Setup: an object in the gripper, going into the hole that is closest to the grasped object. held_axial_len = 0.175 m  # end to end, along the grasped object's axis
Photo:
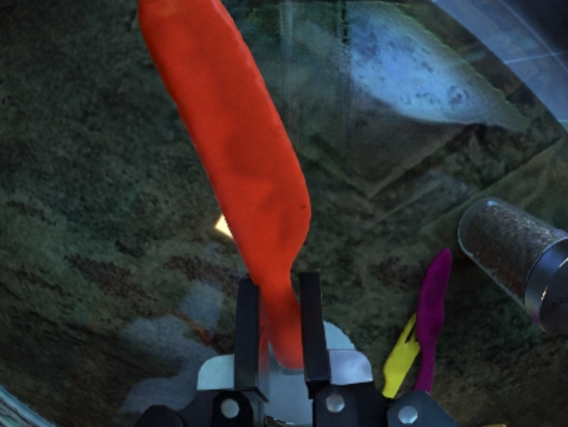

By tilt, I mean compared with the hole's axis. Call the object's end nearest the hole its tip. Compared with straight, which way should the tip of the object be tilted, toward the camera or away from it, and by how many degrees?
Away from the camera, 2°

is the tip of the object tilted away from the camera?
no

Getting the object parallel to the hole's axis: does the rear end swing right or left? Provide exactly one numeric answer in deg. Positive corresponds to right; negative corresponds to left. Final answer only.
-1

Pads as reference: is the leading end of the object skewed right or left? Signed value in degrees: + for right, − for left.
2

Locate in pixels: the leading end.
[299, 367]

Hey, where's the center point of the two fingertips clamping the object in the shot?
[280, 290]

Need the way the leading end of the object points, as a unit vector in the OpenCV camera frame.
[0.13, 0.70, 0.71]

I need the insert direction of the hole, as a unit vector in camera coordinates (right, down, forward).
[0.14, 0.66, 0.74]

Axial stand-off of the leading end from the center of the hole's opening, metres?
Can't tell exactly at this size: about 0.000 to 0.011 m. A closer look would help.

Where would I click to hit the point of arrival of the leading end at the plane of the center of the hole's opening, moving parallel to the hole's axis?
[300, 369]
